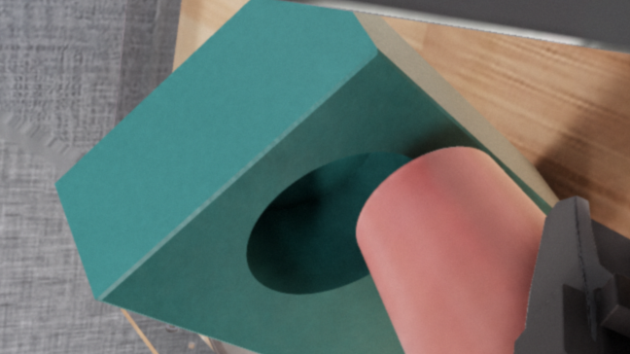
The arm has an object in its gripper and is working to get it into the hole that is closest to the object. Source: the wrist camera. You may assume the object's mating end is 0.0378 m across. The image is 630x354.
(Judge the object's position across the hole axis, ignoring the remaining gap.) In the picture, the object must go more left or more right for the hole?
More left
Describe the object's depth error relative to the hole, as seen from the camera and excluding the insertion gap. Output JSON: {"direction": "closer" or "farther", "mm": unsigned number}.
{"direction": "closer", "mm": 4.9}
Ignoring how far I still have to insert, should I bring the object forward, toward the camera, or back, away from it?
I should bring it back.
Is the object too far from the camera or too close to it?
Too close to the camera, by 4.9 mm.
